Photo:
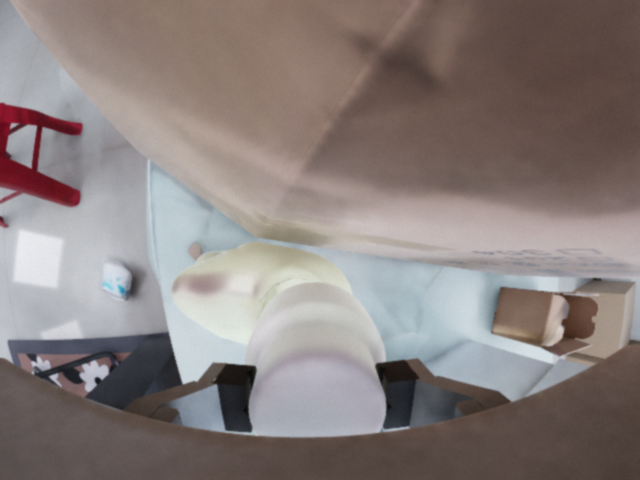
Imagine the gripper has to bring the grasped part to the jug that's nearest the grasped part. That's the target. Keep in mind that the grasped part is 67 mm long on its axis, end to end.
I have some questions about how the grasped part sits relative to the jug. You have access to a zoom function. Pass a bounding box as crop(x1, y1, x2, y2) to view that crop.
crop(220, 210, 480, 470)
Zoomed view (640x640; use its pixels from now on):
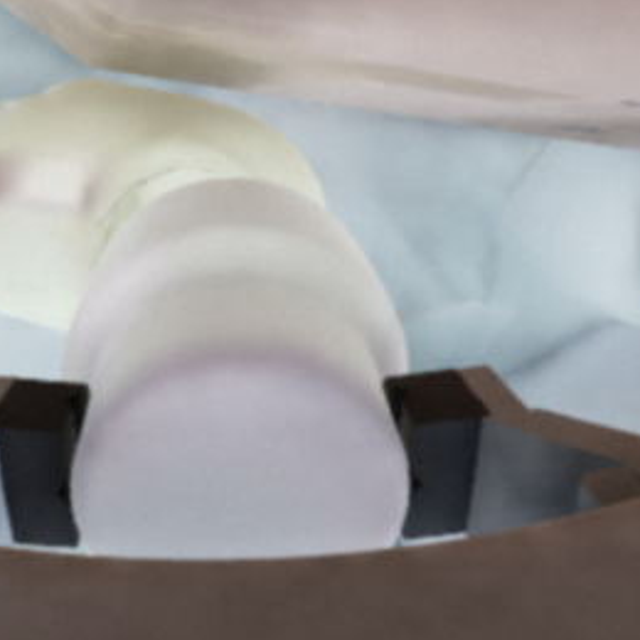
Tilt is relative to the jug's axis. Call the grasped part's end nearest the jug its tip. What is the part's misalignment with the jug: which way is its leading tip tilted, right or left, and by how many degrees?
Right, 13.3 degrees
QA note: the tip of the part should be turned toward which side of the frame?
Left
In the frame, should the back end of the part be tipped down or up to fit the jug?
up
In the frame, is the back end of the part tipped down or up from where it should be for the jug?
down
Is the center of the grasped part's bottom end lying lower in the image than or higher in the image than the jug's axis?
Lower
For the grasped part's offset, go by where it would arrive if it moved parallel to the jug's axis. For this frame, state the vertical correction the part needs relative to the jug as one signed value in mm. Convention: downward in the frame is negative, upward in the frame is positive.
+1.0 mm
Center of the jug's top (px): (191, 266)
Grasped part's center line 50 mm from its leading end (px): (238, 441)
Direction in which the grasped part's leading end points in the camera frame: [-0.03, 0.00, 1.00]
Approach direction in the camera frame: [-0.26, 0.05, 0.96]
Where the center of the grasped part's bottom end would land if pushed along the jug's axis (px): (194, 270)
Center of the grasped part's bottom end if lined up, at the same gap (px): (229, 310)
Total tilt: 13.6°
